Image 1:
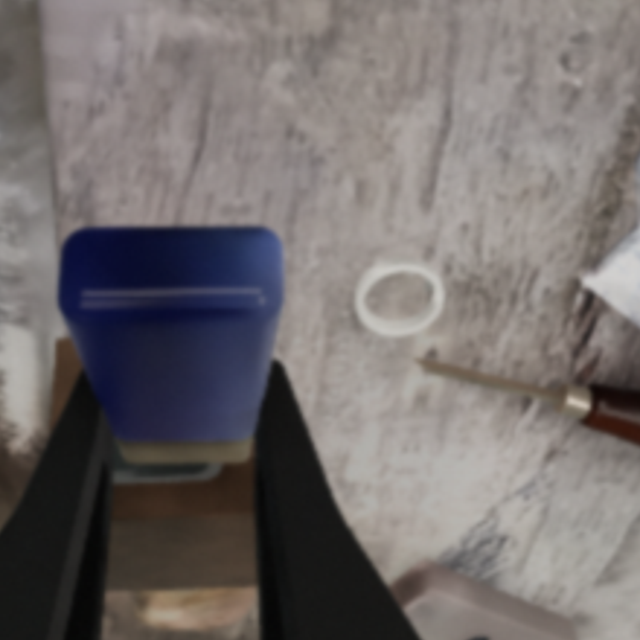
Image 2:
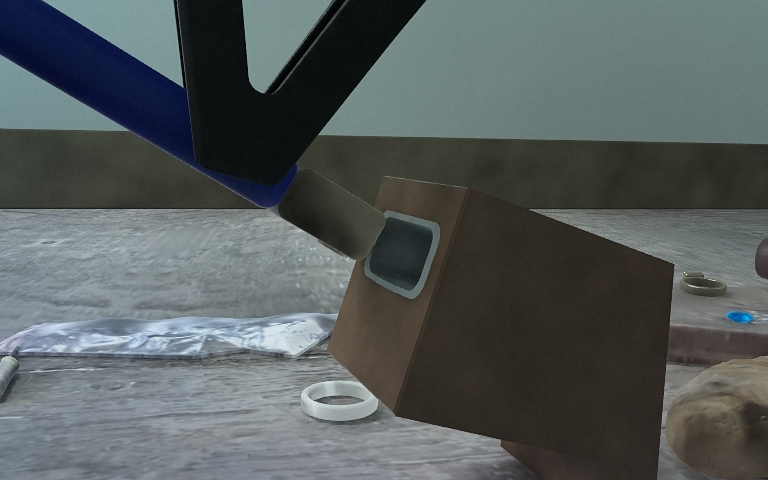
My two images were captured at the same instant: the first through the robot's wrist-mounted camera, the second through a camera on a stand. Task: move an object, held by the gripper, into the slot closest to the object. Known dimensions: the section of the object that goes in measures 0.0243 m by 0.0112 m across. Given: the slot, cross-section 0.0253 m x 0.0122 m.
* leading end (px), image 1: (186, 436)
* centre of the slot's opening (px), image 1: (144, 447)
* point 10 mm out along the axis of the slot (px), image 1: (136, 424)
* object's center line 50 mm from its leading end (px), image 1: (183, 351)
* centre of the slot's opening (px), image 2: (398, 252)
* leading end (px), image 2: (362, 236)
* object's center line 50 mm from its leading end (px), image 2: (133, 99)
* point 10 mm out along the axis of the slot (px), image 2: (352, 237)
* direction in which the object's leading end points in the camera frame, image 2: [0.82, 0.50, 0.29]
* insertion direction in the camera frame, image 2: [0.88, 0.28, 0.38]
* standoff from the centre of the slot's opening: 4.9 mm
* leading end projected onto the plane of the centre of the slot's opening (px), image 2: (383, 243)
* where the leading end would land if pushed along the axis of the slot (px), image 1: (189, 447)

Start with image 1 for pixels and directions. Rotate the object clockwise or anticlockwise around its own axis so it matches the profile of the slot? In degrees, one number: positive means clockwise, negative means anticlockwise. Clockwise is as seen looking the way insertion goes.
-1

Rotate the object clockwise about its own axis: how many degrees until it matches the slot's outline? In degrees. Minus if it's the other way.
-1

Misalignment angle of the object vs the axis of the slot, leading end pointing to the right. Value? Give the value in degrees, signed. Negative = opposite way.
-2

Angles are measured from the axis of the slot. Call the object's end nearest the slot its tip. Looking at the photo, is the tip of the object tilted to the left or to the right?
To the left.

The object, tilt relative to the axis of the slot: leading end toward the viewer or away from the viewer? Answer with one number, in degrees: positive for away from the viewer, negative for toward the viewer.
13

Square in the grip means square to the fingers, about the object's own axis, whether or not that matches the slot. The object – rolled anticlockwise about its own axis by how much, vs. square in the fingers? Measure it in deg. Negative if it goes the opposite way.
1

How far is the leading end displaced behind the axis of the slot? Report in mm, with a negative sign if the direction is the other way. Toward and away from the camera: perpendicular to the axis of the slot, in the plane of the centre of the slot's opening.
-2.6

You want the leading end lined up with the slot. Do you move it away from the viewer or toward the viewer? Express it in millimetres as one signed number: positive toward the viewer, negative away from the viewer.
-2.6
